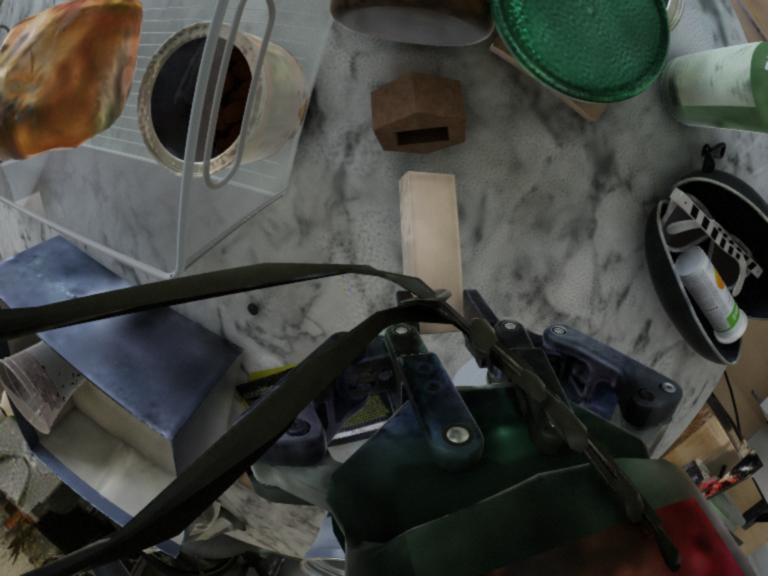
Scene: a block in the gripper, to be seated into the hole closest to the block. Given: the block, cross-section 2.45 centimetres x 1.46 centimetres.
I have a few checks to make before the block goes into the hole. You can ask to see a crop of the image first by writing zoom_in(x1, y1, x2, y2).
zoom_in(280, 80, 550, 350)
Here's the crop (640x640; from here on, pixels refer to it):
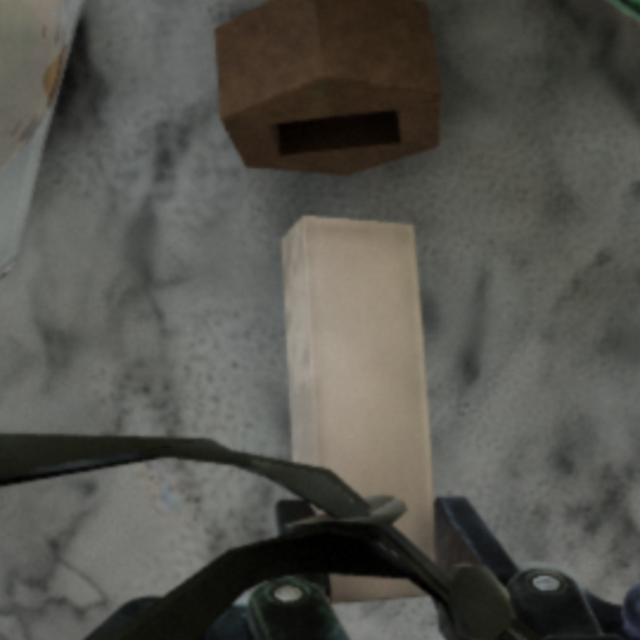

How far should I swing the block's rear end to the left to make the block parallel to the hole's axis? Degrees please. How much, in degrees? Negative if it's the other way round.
-1

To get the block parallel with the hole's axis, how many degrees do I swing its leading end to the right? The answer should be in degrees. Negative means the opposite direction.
-1

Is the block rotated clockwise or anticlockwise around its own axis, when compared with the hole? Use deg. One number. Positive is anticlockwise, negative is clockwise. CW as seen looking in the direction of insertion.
-26

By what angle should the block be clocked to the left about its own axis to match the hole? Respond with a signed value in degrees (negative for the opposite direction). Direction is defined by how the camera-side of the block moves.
26

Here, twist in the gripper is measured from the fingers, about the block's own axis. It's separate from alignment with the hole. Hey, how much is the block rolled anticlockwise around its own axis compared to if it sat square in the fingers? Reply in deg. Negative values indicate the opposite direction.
-13

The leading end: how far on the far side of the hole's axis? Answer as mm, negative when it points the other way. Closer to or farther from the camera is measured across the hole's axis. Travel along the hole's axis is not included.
3.0

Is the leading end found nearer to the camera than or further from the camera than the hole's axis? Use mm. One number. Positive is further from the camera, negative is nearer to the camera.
3.0
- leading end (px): (346, 230)
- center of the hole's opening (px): (336, 133)
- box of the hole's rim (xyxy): [267, 109, 400, 156]
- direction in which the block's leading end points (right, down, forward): [-0.04, -1.00, 0.04]
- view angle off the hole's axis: 65 deg
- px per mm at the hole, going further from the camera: 1.9
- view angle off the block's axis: 71 deg
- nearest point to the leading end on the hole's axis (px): (346, 226)
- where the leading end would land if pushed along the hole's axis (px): (336, 139)
